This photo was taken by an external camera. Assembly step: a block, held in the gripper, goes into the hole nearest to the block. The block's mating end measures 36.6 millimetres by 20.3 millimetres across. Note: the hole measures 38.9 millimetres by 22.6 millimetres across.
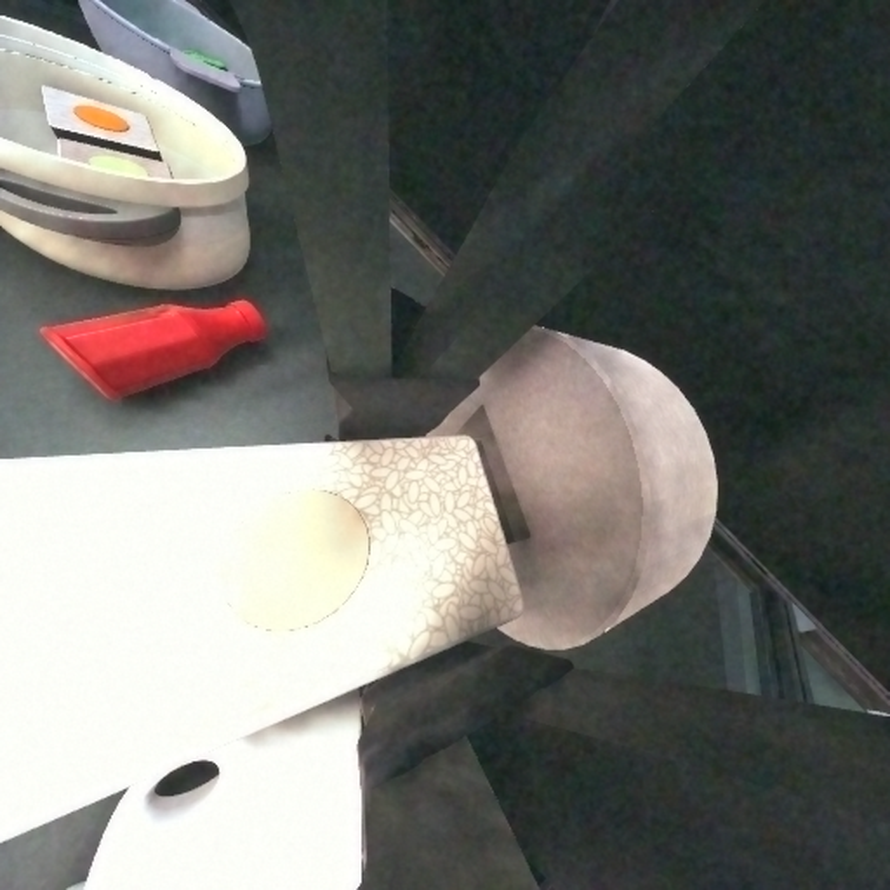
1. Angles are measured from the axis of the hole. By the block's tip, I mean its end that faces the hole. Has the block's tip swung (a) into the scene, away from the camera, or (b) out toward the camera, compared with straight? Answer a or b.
b

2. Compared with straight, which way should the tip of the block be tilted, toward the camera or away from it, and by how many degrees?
Away from the camera, 4.8°

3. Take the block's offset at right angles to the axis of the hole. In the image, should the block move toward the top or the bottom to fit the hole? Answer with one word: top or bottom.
top

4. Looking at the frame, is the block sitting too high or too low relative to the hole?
Too low

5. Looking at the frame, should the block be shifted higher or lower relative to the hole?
Higher

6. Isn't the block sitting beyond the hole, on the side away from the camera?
No

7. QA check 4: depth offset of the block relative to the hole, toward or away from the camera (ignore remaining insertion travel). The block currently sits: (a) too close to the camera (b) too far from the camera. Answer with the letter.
a

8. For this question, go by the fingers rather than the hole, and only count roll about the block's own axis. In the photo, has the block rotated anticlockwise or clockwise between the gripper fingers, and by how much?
It has rotated 2.4° clockwise between the fingers.

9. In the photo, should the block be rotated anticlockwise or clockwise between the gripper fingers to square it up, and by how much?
It should be rotated 2.4° anticlockwise between the fingers.

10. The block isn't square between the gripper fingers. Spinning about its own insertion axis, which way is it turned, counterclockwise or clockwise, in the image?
clockwise
